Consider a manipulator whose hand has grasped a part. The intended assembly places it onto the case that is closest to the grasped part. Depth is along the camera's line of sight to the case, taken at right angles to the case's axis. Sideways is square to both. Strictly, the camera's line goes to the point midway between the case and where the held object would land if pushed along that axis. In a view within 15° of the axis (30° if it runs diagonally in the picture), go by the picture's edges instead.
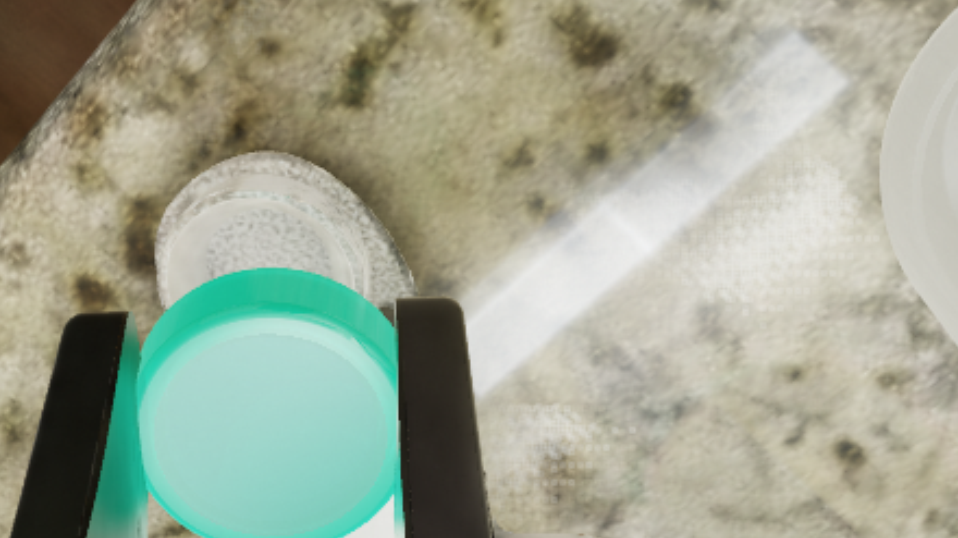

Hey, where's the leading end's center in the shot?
[274, 393]
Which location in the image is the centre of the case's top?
[259, 287]
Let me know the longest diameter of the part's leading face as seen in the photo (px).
279
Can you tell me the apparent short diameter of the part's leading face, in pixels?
244
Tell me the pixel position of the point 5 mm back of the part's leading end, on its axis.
[272, 418]
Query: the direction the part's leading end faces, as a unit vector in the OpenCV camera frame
[0.01, -0.30, 0.96]
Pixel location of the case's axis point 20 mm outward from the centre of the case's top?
[221, 368]
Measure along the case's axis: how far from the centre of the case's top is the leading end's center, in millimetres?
22 mm
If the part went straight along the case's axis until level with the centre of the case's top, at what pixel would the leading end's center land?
[309, 299]
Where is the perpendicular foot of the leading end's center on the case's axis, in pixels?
[216, 379]
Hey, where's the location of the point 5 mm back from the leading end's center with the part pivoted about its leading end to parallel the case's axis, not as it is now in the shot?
[265, 418]
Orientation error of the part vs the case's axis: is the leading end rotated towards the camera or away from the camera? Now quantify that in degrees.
4° away
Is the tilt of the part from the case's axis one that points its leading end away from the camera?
yes
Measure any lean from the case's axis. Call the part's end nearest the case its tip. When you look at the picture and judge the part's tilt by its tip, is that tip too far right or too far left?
The tip is too far left.
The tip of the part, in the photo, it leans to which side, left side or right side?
left
